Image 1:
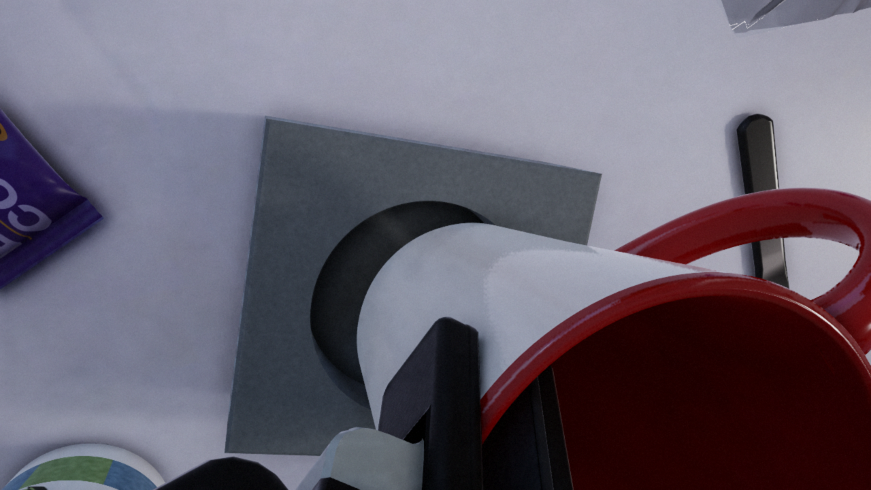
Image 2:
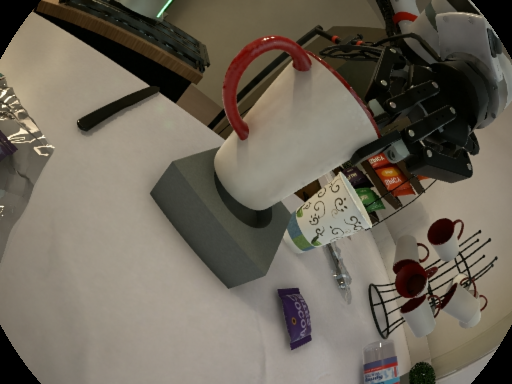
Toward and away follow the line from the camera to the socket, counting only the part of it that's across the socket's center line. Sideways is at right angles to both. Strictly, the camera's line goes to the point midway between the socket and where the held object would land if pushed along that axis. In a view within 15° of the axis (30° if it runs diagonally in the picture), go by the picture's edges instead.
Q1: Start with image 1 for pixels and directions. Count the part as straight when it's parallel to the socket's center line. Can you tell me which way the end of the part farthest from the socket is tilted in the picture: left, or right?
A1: Right

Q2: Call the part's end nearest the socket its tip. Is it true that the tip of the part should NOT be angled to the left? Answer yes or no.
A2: yes

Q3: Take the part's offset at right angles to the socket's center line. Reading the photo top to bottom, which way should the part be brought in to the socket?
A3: Toward the top

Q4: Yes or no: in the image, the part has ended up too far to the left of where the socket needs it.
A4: No

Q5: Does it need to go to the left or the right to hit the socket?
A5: left

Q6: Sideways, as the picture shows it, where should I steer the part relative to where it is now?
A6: Further left
